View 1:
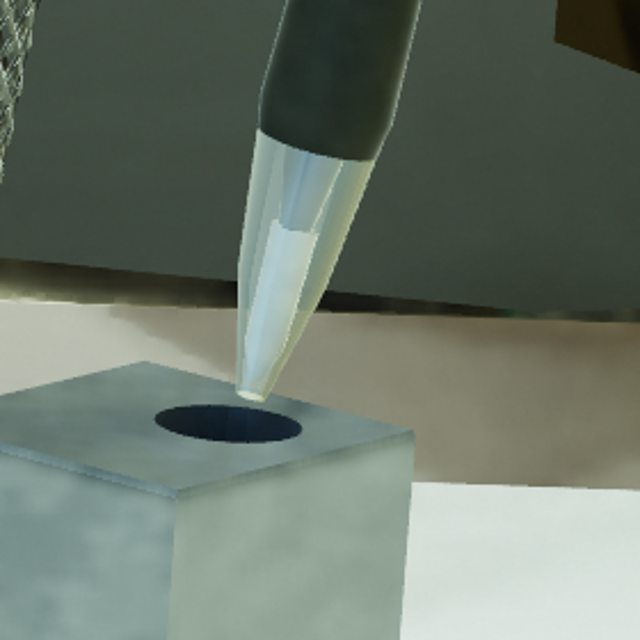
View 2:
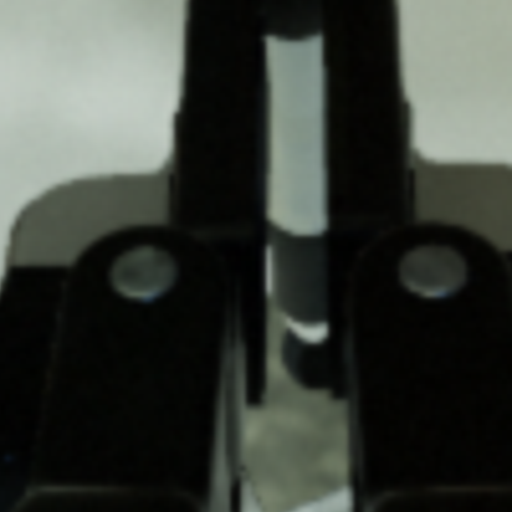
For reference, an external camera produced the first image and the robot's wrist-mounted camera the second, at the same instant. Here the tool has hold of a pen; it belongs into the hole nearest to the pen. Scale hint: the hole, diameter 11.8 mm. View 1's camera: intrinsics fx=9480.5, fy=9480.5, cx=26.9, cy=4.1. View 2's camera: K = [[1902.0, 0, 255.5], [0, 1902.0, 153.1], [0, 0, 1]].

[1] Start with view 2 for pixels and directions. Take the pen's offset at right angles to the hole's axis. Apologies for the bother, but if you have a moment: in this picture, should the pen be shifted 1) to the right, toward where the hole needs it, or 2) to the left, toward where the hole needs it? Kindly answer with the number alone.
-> 1

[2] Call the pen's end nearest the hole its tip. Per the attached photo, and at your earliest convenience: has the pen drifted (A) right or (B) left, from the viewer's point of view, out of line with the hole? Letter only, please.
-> B

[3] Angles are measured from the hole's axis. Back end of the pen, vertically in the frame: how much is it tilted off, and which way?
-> 9°, up

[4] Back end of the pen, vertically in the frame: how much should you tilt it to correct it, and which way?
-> 9°, down

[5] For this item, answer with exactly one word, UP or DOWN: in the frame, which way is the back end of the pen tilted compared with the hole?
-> UP

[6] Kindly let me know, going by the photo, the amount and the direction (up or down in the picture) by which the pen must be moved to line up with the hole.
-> Down, 2.3 mm

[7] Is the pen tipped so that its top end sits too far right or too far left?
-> right
